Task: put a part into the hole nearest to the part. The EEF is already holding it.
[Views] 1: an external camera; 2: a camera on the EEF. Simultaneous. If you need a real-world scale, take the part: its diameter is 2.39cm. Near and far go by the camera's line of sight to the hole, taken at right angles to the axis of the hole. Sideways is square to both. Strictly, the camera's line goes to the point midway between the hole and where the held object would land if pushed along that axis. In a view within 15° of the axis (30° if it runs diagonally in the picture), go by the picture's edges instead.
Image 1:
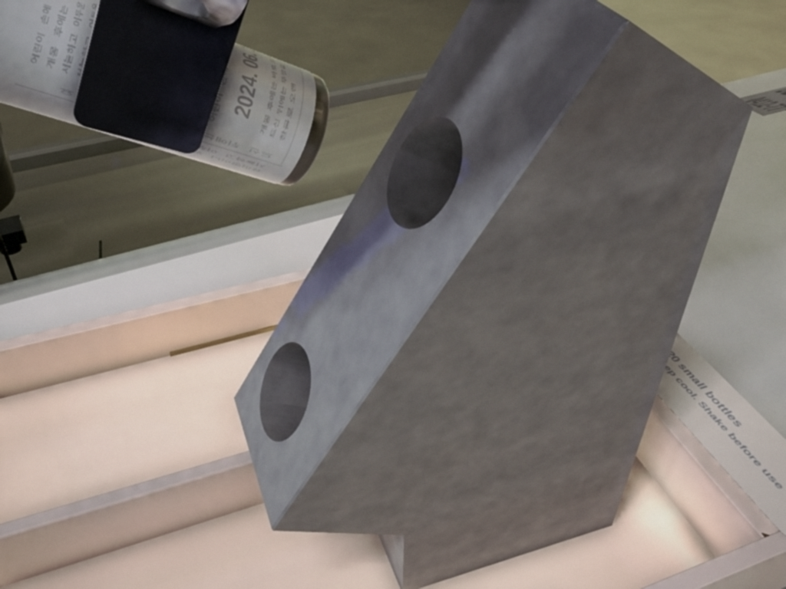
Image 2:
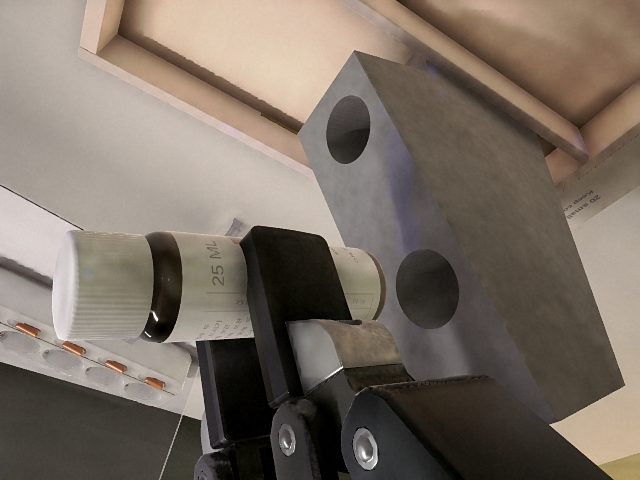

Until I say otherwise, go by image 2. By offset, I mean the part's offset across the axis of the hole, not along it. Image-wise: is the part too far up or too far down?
Too far up
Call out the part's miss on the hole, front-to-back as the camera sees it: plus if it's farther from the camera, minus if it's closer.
-1 mm
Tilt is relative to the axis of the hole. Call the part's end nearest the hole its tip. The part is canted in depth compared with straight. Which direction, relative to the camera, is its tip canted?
Away from the camera
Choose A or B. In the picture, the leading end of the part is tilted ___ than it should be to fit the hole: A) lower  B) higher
A
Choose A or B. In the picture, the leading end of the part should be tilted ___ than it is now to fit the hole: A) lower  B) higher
B
